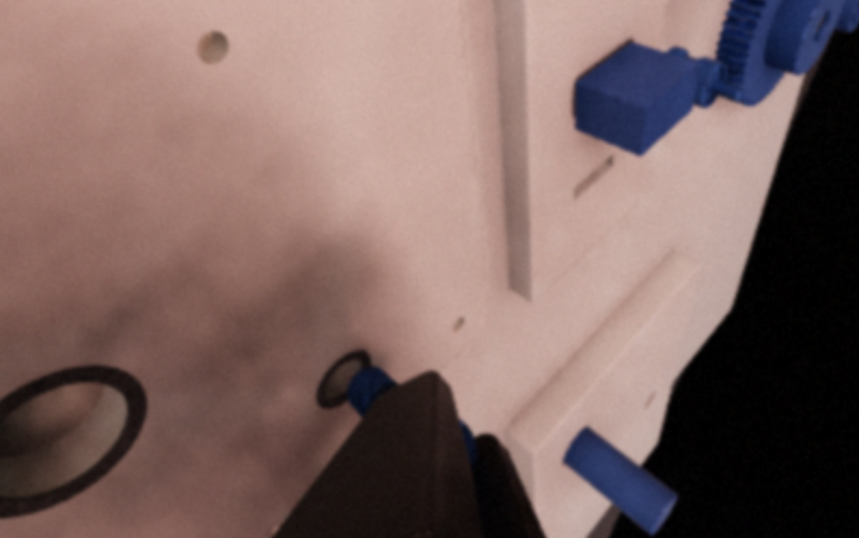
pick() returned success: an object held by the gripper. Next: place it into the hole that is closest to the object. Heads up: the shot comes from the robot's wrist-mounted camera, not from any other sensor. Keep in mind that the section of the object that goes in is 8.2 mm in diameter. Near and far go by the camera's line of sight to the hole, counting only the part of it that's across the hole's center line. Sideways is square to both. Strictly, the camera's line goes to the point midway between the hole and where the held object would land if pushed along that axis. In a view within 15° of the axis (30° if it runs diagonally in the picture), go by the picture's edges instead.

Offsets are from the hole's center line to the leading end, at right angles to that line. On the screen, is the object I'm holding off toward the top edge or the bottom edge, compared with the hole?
top
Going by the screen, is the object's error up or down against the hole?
The error is up on the screen.
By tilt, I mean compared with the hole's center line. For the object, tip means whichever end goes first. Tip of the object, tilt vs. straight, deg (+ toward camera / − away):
-27°
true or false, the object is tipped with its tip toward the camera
false
